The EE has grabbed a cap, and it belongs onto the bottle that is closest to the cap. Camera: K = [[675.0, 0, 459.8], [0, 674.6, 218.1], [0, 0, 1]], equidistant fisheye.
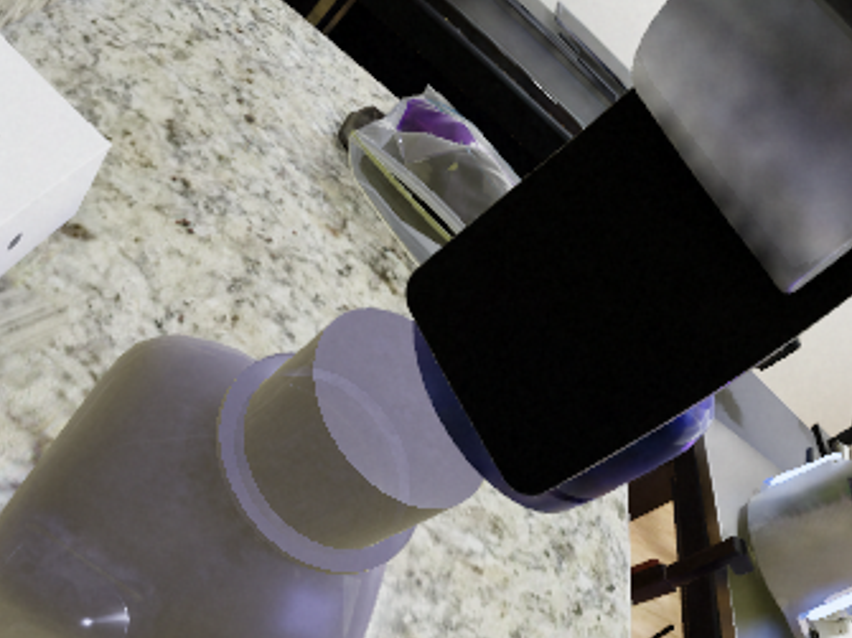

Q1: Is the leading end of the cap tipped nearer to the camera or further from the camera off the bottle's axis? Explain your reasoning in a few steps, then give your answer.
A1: Leading end at (511, 389)
10 mm back along its center line: (581, 346)
If it were straight, that would be at (577, 345)
The difference has a component of 3.2 px further from the camera
At about 4.15 px/mm, that's 3.2 / 4.15 = 0.8 mm
Its tail end leans asin(0.8 / 10) = 5° that way, so its leading end points nearer to the camera
Final answer: Nearer
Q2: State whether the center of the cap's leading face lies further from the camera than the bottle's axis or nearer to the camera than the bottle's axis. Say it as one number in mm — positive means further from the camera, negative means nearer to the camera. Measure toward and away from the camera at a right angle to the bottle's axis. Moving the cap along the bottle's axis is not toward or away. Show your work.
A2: Leading end at (511, 389), bottle at (409, 403)
Gap along the axis ≈ 9.1 mm
Pushed straight on, it lands at (458, 423)
Its miss has a component of 29.0 px further from the camera
Scale that way ≈ 5.37 px/mm
Offset = 29.0 / 5.37 = 5.4 mm
Final answer: 5.4
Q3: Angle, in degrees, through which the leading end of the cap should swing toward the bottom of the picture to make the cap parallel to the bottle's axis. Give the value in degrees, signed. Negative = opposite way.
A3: 2
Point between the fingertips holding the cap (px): (559, 367)
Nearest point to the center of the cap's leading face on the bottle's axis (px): (462, 366)
